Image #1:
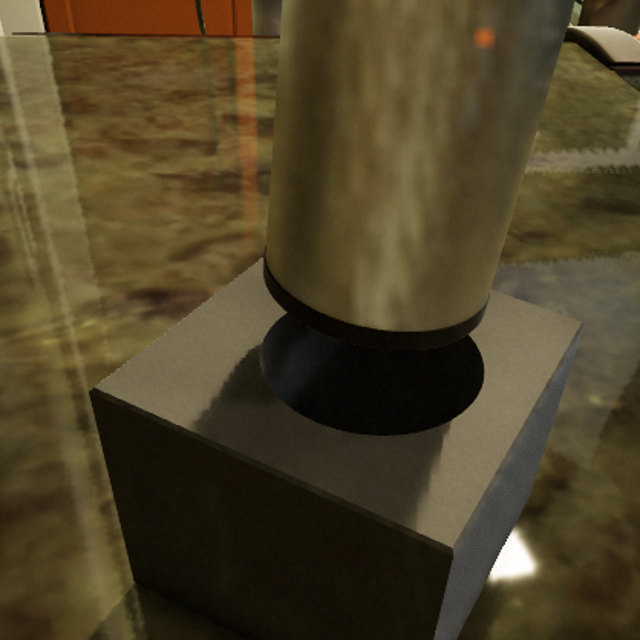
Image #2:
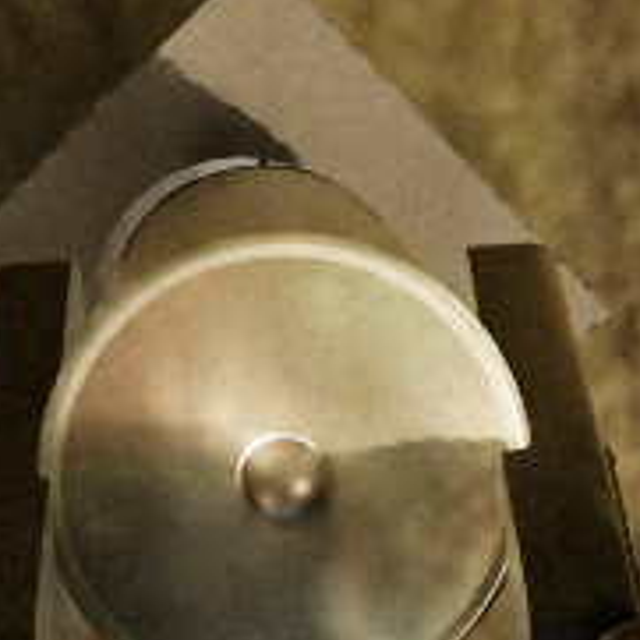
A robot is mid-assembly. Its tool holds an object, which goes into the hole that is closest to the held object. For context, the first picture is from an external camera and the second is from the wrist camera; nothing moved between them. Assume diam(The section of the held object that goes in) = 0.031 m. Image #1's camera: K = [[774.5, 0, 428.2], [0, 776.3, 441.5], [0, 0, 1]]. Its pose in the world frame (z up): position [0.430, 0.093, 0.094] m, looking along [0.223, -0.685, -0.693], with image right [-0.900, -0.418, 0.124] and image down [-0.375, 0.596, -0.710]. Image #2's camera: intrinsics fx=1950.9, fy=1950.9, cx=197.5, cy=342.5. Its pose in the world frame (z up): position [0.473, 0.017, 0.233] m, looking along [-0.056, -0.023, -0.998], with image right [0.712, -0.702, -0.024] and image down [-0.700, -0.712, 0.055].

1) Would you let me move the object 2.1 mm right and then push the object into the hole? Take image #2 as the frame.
No. That move goes the wrong way. Swing the object's back end 4.6° up in the image, pivoting on its leading end. Shift the object 2.1 mm left. Then slide it straight in.
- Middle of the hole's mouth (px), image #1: [374, 357]
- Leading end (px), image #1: [377, 283]
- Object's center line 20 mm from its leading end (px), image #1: [402, 142]
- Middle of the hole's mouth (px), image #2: [242, 310]
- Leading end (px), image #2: [262, 316]
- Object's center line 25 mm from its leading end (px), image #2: [266, 351]
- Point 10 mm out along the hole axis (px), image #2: [241, 314]
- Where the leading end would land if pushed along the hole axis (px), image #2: [261, 312]
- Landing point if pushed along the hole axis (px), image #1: [371, 348]
